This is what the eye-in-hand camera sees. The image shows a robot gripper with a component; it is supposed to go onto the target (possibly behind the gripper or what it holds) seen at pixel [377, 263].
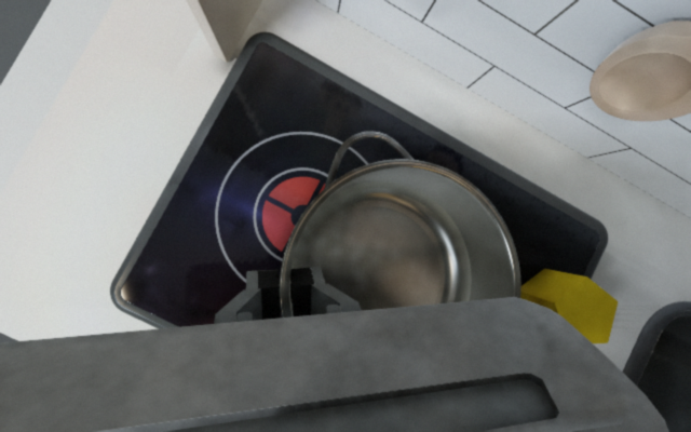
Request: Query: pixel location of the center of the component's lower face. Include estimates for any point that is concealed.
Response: [375, 276]
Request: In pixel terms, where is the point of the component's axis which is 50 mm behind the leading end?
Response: [407, 285]
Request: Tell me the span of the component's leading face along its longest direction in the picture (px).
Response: 161 px
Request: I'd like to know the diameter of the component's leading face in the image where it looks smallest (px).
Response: 152 px
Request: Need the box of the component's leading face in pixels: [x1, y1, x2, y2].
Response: [296, 197, 448, 358]
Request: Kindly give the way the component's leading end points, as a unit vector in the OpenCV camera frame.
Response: [-0.23, 0.07, 0.97]
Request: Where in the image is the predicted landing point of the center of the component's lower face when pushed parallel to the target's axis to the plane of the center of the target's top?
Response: [372, 273]
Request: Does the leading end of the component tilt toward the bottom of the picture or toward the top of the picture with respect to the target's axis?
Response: down
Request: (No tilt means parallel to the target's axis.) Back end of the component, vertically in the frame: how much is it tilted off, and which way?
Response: 3°, up
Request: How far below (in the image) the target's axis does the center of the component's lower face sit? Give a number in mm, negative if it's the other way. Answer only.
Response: 6
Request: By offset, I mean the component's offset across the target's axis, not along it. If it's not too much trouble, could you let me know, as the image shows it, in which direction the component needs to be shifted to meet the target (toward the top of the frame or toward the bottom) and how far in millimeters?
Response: Toward the top of the frame, 6 mm
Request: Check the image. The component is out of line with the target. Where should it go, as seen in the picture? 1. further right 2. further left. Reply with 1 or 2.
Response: 1
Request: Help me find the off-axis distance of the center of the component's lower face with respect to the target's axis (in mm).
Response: 7 mm
